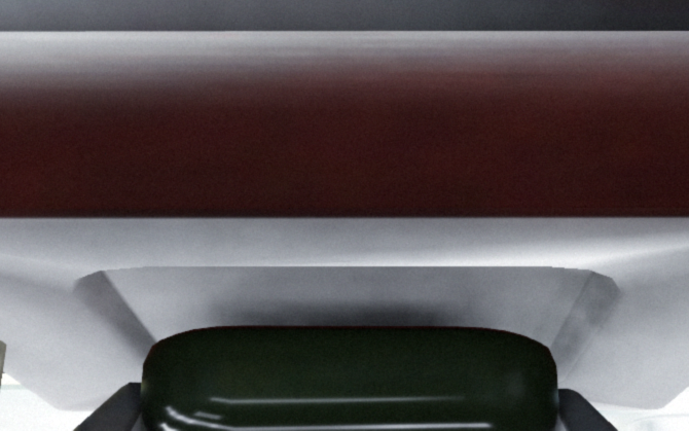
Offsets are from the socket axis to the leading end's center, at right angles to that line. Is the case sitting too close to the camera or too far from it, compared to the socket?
Too far

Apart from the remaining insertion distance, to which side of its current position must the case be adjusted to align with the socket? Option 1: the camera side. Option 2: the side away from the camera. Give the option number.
1

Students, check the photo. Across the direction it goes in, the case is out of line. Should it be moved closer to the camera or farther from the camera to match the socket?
Closer
